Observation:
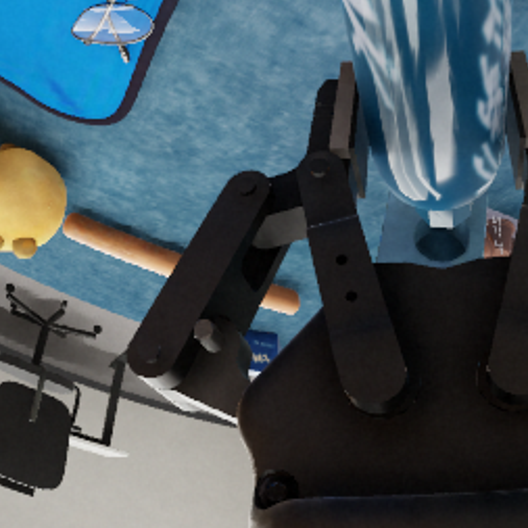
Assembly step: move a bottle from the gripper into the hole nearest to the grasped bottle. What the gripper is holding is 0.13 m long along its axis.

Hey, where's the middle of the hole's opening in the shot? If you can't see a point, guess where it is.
[442, 236]
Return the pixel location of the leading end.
[444, 204]
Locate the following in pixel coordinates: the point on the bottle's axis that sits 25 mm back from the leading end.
[441, 166]
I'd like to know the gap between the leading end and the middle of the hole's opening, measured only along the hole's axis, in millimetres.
19 mm
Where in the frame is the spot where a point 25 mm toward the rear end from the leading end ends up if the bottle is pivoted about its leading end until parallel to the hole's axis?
[449, 165]
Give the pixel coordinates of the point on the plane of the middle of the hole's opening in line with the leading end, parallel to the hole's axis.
[441, 228]
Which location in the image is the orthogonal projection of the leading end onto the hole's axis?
[445, 211]
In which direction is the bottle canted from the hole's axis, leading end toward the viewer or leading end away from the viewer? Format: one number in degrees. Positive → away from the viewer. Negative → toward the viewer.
2
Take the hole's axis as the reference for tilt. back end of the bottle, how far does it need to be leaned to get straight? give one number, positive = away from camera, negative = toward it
+2°
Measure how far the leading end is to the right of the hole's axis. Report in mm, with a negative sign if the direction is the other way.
-1
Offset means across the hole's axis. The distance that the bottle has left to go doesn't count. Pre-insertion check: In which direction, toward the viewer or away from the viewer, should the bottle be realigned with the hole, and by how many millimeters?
Toward the viewer, 3 mm
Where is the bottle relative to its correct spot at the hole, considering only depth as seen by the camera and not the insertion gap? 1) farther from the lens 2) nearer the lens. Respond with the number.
1
